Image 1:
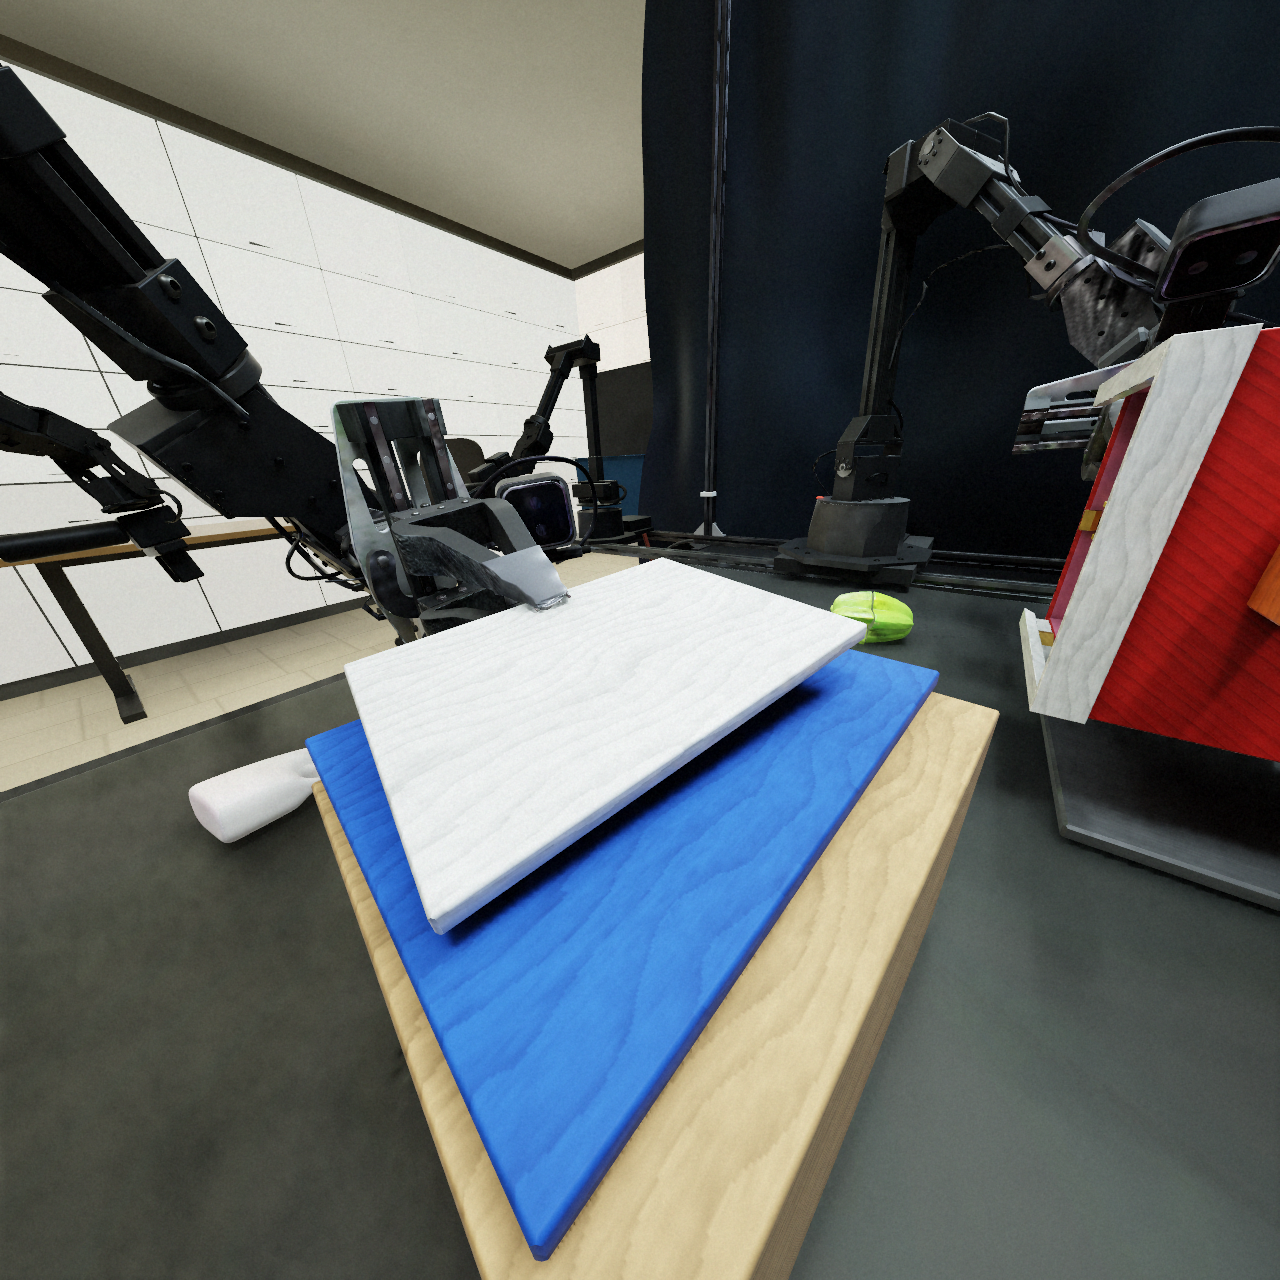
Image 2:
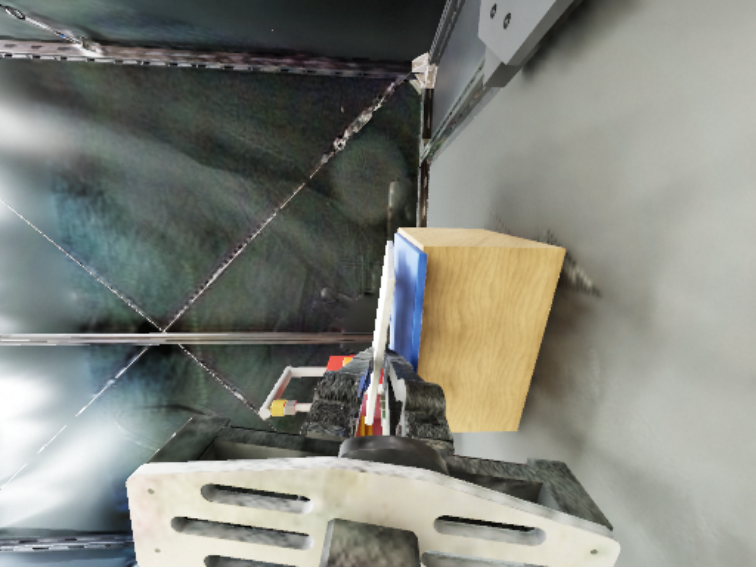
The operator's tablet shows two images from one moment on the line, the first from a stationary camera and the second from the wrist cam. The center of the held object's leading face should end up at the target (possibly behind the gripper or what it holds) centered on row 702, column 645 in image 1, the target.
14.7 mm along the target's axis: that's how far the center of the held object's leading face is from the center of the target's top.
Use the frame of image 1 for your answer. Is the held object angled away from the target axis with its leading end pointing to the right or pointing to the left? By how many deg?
Right, 1°

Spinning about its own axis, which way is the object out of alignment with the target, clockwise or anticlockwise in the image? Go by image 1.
It's out clockwise.

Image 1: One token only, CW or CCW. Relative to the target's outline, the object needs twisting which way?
CCW

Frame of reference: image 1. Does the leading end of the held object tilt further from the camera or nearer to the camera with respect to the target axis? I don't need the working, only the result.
Further

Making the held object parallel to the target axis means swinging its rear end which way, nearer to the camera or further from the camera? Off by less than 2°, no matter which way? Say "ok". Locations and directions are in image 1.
Further

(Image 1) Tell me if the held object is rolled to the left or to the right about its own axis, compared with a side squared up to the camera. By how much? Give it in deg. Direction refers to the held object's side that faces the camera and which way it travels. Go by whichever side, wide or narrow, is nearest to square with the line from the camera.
Right, 31°

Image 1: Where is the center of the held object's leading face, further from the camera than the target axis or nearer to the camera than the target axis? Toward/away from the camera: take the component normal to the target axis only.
Further

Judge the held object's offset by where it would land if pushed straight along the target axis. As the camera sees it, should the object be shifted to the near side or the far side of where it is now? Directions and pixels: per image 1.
the near side

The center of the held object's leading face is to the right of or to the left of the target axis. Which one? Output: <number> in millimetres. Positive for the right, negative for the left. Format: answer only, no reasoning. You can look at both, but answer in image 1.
-11.1

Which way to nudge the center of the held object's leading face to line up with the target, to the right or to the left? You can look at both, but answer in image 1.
Right
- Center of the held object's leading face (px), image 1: (607, 659)
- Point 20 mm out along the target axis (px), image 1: (642, 646)
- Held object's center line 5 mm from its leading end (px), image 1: (606, 646)
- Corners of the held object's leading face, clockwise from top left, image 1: (349, 679), (662, 568), (865, 639), (439, 941)
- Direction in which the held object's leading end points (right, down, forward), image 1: [0.07, 0.87, 0.50]
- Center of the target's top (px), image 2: (398, 327)
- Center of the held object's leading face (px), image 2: (383, 325)
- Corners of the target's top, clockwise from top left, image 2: (394, 232), (418, 253), (402, 458), (388, 360)
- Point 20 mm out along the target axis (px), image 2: (377, 326)
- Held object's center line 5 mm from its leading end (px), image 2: (378, 325)
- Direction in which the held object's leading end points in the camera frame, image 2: [0.99, 0.13, 0.01]
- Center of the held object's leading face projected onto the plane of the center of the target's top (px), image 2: (399, 326)
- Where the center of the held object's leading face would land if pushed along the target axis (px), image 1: (611, 699)
